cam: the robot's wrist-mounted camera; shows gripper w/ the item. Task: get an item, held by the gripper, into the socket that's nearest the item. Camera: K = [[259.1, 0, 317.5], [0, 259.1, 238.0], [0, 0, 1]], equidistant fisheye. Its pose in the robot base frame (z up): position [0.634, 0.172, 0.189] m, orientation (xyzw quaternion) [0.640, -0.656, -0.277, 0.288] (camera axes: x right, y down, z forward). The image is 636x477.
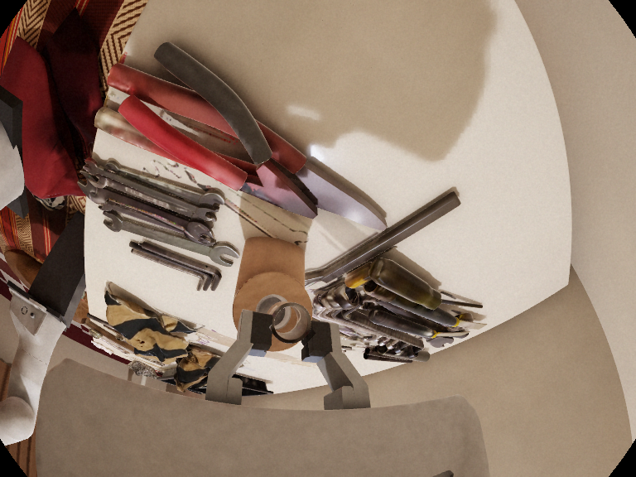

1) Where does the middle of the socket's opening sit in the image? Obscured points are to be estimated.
[273, 312]
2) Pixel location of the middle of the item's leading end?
[283, 318]
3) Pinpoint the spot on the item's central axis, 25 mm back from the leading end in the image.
[290, 323]
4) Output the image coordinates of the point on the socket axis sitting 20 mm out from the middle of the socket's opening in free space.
[278, 313]
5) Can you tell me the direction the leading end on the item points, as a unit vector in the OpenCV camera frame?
[-0.27, 0.22, 0.94]
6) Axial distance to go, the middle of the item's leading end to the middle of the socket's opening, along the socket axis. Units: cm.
Hard to tell when looking along the axis: probably 1.90 to 3.90 cm. A look from the side would help.
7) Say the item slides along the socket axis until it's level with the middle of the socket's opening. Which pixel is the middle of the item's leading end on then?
[273, 315]
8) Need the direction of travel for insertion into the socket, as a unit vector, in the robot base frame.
[-0.82, 0.33, -0.47]
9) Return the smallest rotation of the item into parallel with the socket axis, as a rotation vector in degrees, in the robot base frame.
[2, 1, -3]
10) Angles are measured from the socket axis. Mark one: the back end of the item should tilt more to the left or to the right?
right
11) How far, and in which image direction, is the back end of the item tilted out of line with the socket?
3° to the left
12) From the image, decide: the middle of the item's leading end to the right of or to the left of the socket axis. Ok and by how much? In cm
0.00 cm
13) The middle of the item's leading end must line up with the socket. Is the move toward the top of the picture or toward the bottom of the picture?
Up
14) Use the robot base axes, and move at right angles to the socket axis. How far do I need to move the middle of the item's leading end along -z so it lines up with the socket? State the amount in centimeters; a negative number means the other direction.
0.18
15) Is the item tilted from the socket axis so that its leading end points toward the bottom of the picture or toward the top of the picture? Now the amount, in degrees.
Up, 1°
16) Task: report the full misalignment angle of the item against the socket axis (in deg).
3°
